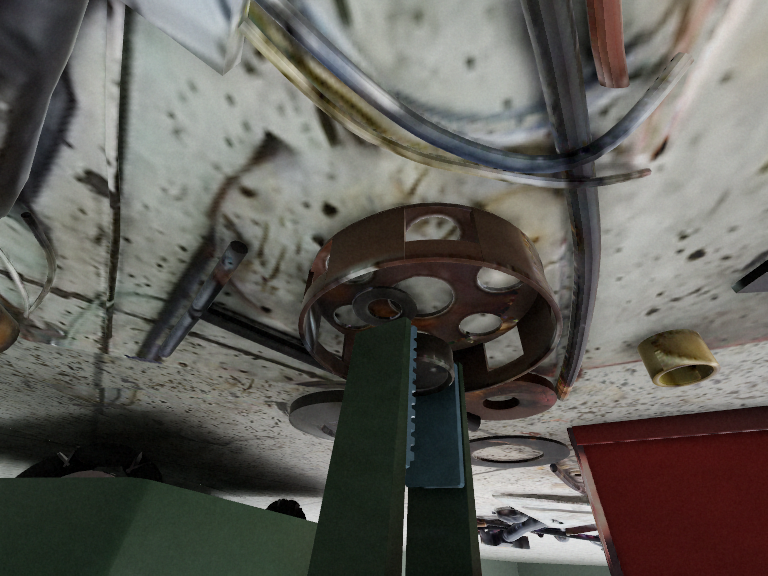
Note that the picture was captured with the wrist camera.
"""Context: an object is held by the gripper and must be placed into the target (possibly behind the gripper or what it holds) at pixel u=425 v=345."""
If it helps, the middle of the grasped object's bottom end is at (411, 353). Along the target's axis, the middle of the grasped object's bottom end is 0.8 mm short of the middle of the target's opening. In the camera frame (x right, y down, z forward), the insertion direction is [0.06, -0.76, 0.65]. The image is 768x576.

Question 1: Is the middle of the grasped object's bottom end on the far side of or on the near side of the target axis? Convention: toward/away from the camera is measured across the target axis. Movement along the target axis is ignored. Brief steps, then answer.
Leading end at (411, 353), target at (425, 345)
Gap along the axis ≈ 0.8 mm
Pushed straight in, it lands at (411, 351)
Its miss has a component of 6.3 px to the far side
Scale that way ≈ 1.25 px/mm
Offset = 6.3 / 1.25 = 5.0 mm
Answer: far side
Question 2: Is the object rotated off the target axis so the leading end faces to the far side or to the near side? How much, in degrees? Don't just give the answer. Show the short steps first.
If it were straight, the object would be seen about 61° from end-on
It's seen about 61° from end-on
Its rear end leans 61 - 61 = 0°
Answer: 0°
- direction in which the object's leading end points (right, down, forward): [0.05, -0.76, 0.65]
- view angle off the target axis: 60°
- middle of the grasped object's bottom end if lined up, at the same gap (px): (425, 347)
